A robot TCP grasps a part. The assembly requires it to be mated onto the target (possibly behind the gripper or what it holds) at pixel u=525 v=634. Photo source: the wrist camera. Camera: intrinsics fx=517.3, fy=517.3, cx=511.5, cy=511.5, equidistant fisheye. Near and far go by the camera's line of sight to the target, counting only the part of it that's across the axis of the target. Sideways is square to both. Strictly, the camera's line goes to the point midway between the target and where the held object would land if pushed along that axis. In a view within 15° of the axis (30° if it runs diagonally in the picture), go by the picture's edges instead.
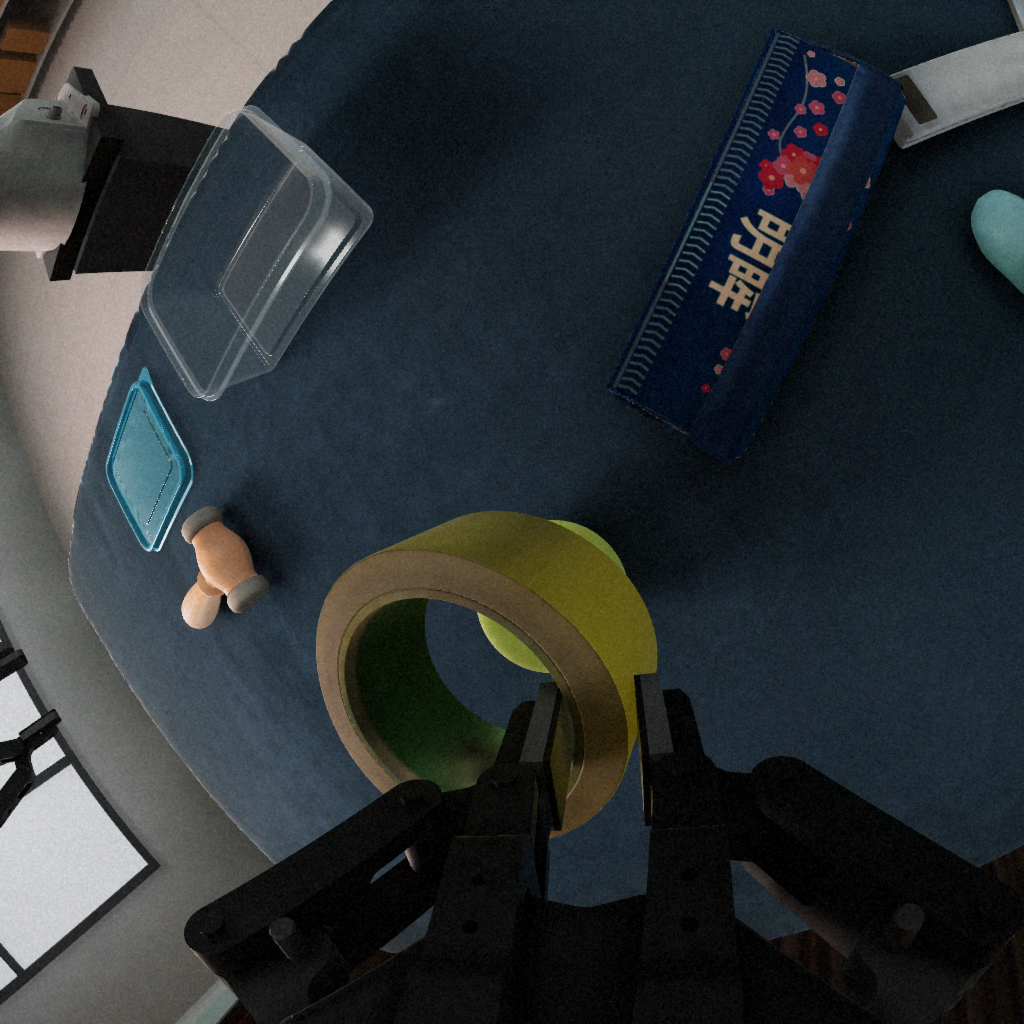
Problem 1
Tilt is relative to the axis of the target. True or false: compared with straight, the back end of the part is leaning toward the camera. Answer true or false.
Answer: true
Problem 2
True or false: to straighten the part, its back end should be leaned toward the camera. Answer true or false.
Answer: false
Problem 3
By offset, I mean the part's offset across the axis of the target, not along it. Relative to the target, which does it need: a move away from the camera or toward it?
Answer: toward
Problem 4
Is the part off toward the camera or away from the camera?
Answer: away from the camera
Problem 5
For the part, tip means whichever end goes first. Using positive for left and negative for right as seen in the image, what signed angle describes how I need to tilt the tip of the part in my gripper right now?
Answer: 4°
